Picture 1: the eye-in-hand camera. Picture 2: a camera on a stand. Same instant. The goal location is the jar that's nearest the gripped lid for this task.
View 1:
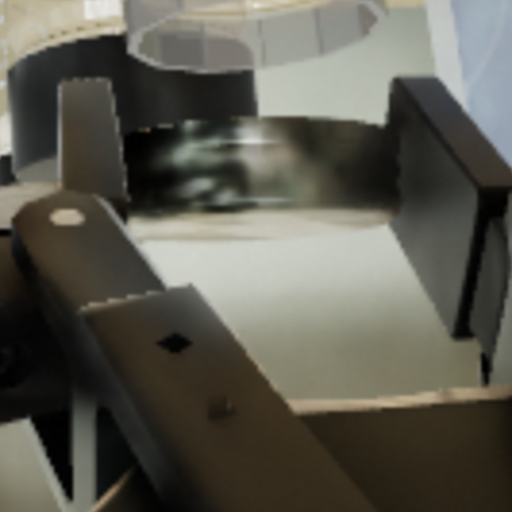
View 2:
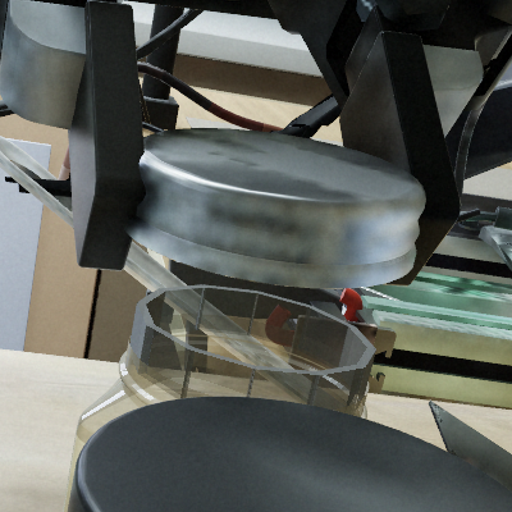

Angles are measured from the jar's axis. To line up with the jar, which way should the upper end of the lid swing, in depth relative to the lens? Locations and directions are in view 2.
Away from the lens
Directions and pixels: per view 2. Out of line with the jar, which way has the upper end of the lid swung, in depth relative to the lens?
Toward the lens
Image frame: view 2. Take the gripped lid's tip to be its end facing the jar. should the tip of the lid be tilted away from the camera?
no
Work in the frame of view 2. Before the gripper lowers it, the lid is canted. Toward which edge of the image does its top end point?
Left
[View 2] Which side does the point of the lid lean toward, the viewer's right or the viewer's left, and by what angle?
The viewer's right, 2°
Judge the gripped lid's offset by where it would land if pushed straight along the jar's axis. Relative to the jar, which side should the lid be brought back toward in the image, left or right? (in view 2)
Right
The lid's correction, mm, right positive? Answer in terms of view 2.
1 mm
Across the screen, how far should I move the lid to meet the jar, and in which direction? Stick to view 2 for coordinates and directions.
1 mm to the right
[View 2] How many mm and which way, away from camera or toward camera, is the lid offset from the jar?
4 mm toward the camera.
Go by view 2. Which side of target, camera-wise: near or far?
Near.
